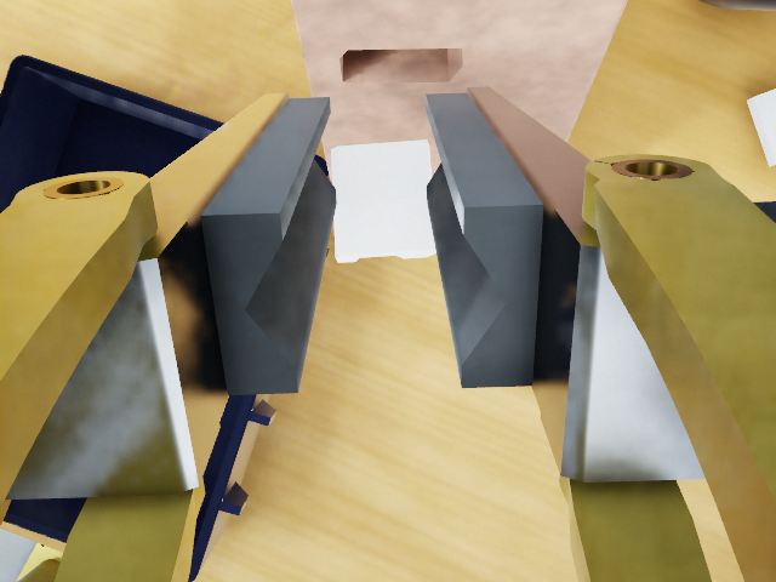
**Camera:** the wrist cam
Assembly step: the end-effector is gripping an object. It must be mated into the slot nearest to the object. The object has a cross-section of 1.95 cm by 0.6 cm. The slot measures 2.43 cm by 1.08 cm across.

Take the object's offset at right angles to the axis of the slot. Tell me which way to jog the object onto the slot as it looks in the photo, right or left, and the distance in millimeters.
Right, 4 millimeters
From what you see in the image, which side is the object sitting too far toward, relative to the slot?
The left
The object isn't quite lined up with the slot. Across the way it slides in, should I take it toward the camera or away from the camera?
toward
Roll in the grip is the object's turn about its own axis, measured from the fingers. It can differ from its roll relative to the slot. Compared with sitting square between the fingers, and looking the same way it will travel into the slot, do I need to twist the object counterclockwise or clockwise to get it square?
clockwise
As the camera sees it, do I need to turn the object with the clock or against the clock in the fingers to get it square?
with
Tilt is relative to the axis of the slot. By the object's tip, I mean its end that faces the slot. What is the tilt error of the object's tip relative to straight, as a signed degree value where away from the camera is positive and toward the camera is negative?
-7°
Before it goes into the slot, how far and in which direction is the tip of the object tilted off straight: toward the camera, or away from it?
7° toward the camera
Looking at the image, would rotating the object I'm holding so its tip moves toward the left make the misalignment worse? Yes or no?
Yes
